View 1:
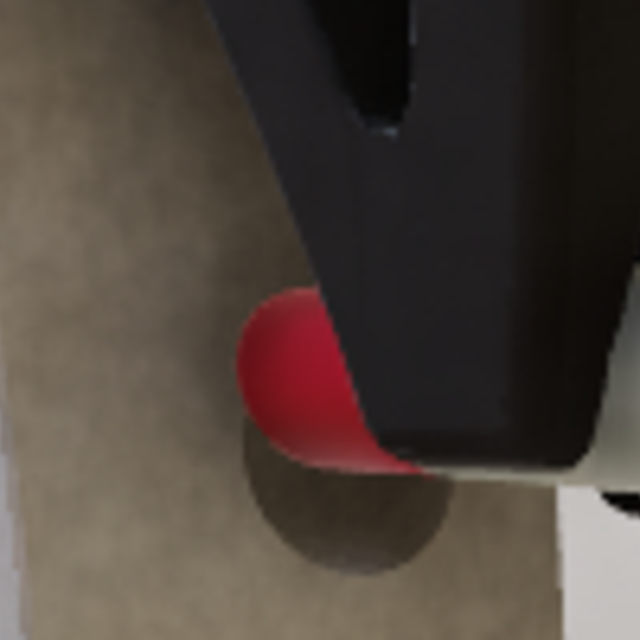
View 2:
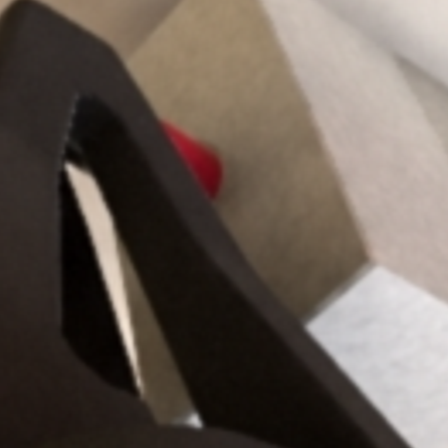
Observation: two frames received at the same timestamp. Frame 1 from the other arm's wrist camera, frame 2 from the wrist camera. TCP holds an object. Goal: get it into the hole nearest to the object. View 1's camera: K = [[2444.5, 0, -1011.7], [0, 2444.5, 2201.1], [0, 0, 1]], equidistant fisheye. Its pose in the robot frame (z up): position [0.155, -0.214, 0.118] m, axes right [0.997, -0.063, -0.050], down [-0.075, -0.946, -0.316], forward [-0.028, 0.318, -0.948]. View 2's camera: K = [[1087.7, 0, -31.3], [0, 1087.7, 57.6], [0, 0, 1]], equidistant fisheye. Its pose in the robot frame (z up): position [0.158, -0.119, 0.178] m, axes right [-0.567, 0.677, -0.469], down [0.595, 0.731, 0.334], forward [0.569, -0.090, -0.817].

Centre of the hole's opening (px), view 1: (350, 456)
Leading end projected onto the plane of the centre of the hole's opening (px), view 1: (299, 378)
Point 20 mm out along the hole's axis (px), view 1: (556, 487)
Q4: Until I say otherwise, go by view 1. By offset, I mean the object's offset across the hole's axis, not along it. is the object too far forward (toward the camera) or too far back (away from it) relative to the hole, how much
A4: too far forward, 3.2 mm
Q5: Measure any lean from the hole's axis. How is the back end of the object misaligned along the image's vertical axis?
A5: Tilted up
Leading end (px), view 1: (307, 379)
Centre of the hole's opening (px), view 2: (185, 185)
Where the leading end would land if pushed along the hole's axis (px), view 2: (206, 194)
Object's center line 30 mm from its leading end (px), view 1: (609, 379)
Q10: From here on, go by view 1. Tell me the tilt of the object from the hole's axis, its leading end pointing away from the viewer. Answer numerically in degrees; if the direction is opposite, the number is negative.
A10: 2.9
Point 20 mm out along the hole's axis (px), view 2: (66, 120)
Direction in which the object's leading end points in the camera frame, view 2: [0.79, 0.46, 0.40]
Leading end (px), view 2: (201, 191)
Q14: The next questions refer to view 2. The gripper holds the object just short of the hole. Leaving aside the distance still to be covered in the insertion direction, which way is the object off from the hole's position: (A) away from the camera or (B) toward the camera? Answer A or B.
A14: B
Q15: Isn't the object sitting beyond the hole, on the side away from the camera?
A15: No
